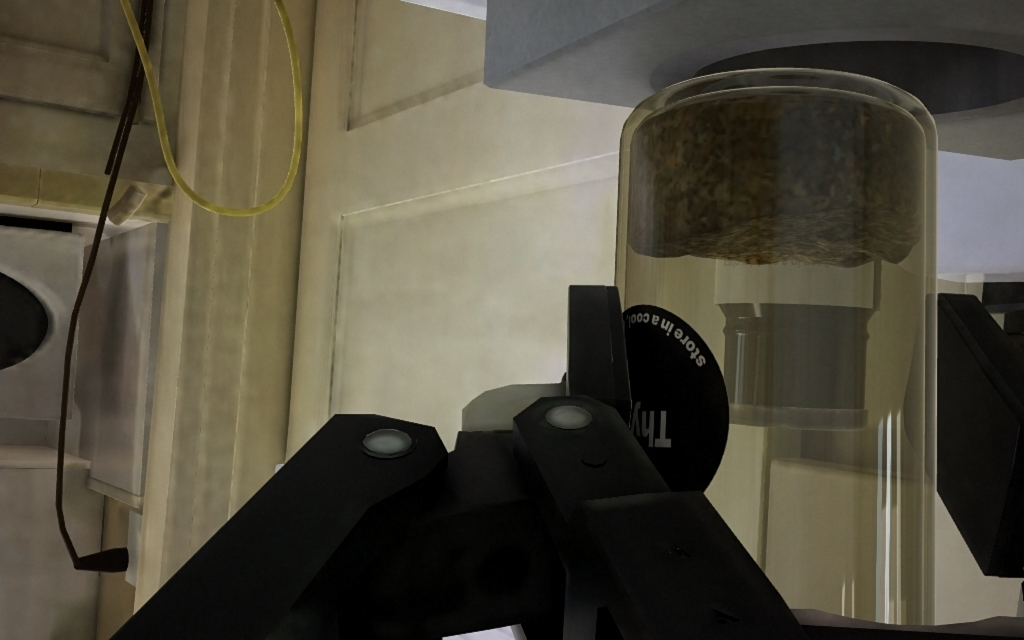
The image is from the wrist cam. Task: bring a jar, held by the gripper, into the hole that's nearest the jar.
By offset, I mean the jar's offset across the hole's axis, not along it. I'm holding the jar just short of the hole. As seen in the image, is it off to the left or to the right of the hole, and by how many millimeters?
To the left, 11.7 mm
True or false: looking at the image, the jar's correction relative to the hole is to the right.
True
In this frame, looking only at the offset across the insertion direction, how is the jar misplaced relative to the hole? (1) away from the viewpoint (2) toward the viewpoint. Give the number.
1
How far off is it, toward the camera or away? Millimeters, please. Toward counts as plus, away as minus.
-2.2 mm
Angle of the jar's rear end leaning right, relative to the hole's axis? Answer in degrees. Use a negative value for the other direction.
1.1
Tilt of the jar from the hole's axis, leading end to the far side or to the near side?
far side
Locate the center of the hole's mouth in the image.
(863, 84)
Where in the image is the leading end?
(775, 109)
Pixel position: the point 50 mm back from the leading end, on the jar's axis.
(767, 467)
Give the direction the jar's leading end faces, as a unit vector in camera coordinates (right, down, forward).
[0.05, -0.99, 0.13]
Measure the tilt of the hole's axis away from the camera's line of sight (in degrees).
77.4°
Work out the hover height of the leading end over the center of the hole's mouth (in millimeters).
2.9 mm
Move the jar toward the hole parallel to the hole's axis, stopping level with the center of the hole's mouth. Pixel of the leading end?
(776, 89)
